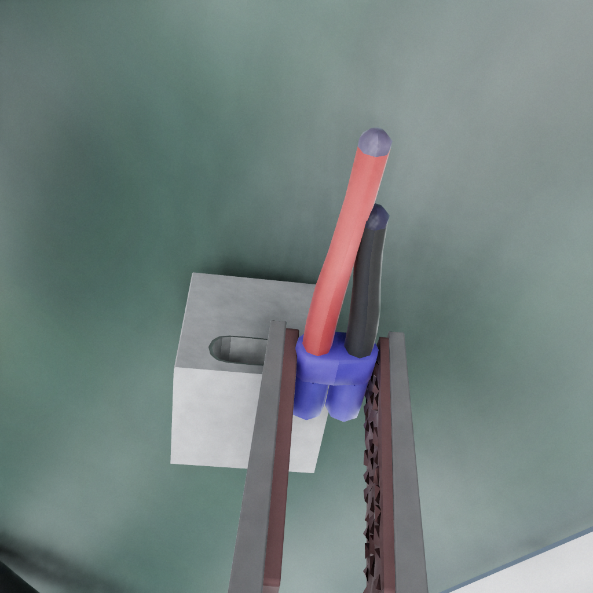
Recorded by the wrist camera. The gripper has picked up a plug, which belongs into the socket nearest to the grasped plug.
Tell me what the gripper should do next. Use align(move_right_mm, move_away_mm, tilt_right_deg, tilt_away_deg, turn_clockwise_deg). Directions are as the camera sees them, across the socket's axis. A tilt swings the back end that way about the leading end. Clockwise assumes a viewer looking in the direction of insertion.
align(-21.8, 18.1, 1, 12, 0)
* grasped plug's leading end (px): x=324, y=407
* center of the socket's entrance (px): x=248, y=350
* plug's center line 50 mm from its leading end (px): x=356, y=261
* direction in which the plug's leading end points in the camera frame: [-0.09, 0.68, 0.73]
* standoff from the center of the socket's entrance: 2 mm
